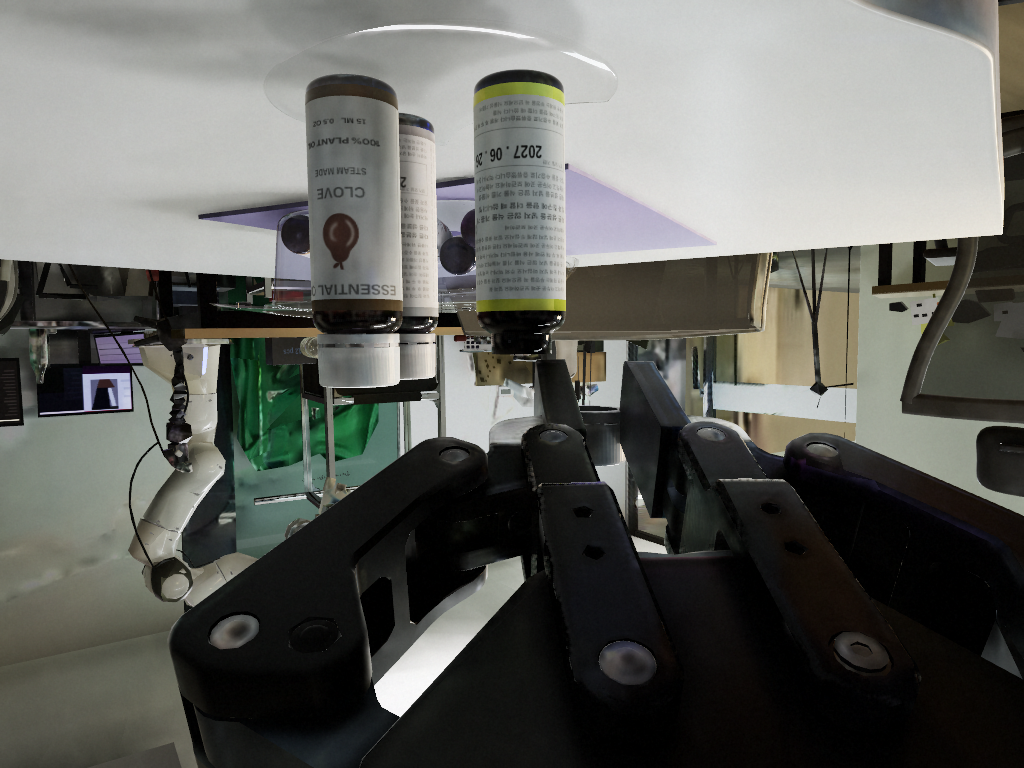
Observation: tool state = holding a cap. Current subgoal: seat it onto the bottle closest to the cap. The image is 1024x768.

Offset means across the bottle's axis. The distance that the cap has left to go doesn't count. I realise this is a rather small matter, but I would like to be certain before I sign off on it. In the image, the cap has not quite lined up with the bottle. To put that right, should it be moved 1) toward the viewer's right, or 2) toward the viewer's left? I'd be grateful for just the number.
2
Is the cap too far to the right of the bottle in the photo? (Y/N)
Y
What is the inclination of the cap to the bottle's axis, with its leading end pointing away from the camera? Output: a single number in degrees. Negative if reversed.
+1
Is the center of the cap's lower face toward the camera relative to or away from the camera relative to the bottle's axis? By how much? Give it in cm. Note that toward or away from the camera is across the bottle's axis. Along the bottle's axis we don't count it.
Can't tell exactly from this view: somewhere between 1.6 cm toward and 0.4 cm away. A closer look or another angle would help.
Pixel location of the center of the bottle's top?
x=521, y=353
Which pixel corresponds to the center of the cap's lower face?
x=586, y=408
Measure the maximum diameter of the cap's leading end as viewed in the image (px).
82
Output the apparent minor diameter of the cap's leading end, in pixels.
7
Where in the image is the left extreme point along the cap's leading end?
x=545, y=408
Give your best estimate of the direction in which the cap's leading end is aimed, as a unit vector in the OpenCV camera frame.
[0.01, -1.00, -0.05]
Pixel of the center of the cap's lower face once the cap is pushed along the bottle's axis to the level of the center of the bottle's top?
x=586, y=353
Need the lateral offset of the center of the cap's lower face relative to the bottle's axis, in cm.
1.7
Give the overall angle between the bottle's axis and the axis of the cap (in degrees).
2
